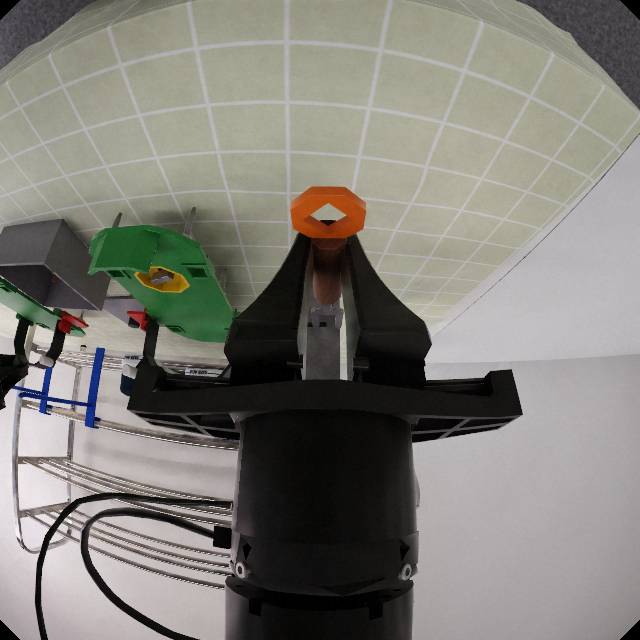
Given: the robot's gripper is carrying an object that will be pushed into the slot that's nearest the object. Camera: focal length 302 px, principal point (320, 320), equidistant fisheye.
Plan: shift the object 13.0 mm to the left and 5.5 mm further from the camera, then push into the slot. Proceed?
Yes. It's already straight, so go ahead.
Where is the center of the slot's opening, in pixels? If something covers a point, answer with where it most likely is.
(311, 324)
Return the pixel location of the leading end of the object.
(327, 328)
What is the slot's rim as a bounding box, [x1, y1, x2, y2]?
[297, 322, 326, 326]
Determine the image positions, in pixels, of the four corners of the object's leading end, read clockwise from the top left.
(314, 326), (340, 326), (340, 329), (314, 329)
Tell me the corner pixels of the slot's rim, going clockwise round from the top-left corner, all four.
(297, 322), (326, 322), (326, 326), (297, 326)
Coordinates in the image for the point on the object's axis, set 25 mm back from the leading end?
(327, 318)
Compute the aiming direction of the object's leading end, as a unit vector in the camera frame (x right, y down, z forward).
[0.02, 0.33, 0.94]
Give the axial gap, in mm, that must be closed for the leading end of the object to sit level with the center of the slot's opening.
Hard to tell from this far: probably 0 to 5 mm. A closer look would help.
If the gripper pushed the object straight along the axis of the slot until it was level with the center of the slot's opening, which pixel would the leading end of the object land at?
(327, 328)
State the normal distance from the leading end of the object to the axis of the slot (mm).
14.1
